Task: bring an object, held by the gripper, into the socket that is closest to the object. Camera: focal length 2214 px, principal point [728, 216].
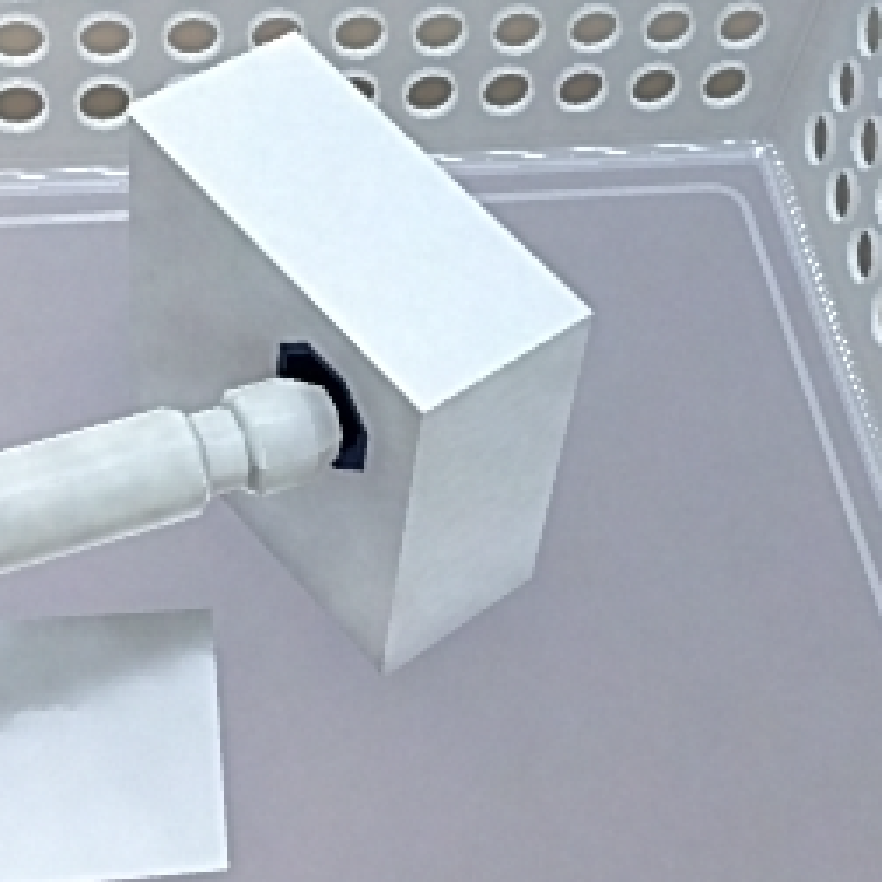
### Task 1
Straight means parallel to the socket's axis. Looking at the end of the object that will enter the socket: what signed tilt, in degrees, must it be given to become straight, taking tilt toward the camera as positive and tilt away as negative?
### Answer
-4°

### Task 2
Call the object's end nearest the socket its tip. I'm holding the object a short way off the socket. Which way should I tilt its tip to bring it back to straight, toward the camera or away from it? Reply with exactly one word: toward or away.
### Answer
away

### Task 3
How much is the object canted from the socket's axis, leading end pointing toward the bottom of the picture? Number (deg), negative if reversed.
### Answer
14

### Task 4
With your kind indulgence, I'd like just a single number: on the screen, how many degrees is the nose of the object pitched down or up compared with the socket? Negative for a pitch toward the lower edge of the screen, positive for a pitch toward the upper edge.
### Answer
-14°

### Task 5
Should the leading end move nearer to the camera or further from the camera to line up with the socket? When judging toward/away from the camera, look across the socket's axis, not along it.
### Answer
Further

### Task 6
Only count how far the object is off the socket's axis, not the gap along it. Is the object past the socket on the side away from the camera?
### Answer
No
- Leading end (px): [327, 419]
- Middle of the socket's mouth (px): [321, 406]
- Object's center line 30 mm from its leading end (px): [75, 490]
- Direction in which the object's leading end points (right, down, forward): [0.83, -0.21, 0.52]
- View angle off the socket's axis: 66°
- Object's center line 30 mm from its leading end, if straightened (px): [104, 547]
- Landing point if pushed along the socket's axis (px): [339, 412]
